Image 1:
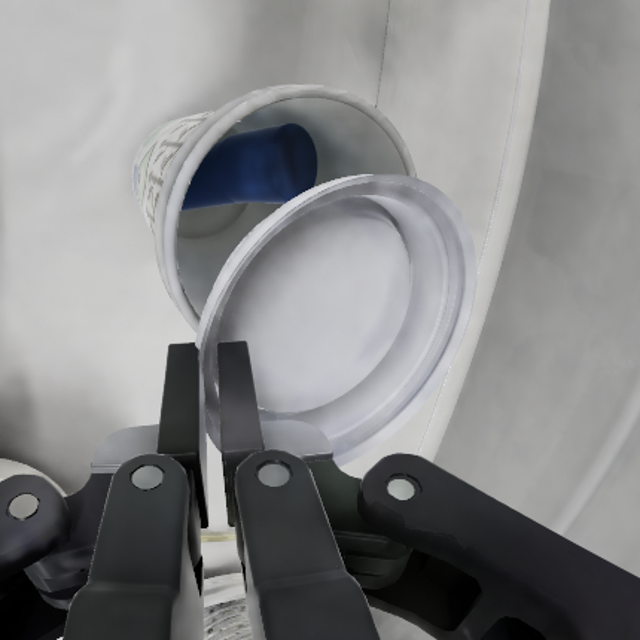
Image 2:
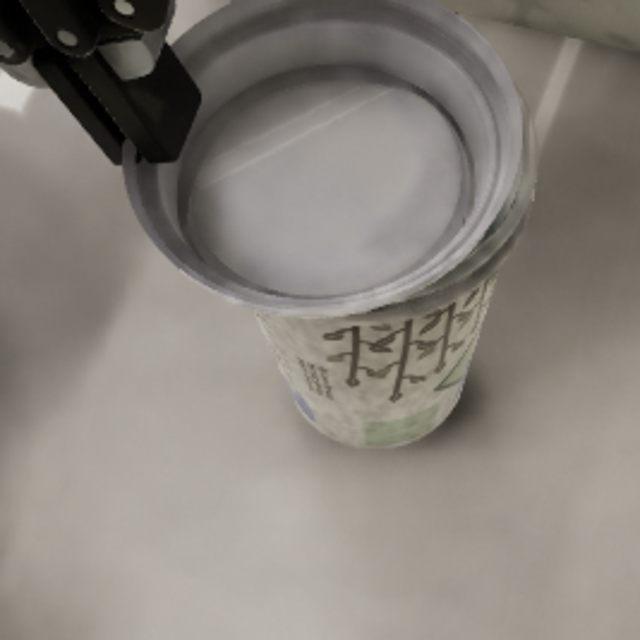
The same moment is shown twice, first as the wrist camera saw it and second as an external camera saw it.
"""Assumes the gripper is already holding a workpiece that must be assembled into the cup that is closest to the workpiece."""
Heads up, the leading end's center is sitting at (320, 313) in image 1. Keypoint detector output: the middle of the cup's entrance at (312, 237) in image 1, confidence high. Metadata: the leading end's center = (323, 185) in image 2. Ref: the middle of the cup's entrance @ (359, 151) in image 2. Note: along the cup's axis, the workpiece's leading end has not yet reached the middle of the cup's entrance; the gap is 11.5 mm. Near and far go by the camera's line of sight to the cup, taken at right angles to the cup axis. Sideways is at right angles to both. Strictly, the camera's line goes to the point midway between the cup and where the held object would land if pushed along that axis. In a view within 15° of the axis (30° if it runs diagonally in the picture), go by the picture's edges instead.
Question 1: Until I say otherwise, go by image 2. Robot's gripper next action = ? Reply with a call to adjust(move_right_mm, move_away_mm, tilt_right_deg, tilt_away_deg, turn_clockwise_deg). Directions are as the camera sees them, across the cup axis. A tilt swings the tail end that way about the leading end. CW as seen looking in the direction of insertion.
adjust(9.7, 17.6, 0, 1, 0)

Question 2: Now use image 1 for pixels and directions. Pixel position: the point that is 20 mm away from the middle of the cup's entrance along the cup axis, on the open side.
(352, 259)

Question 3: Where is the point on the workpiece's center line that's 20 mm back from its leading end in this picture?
(361, 347)

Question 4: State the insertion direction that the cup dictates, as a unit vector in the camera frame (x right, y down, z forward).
[-0.46, -0.48, 0.75]

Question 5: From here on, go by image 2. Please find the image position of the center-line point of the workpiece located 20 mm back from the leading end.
(318, 135)

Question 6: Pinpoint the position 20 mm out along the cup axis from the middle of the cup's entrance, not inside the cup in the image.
(355, 100)

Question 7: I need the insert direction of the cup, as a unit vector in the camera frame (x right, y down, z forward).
[0.14, 0.41, 0.90]

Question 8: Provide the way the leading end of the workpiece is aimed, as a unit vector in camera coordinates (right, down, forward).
[0.13, 0.40, 0.91]

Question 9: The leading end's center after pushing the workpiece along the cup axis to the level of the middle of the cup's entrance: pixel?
(327, 212)

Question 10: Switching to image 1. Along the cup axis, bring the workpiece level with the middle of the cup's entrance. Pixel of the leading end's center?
(300, 298)

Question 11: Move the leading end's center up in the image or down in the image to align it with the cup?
up

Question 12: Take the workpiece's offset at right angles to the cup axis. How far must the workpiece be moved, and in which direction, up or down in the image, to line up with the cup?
17.8 mm up
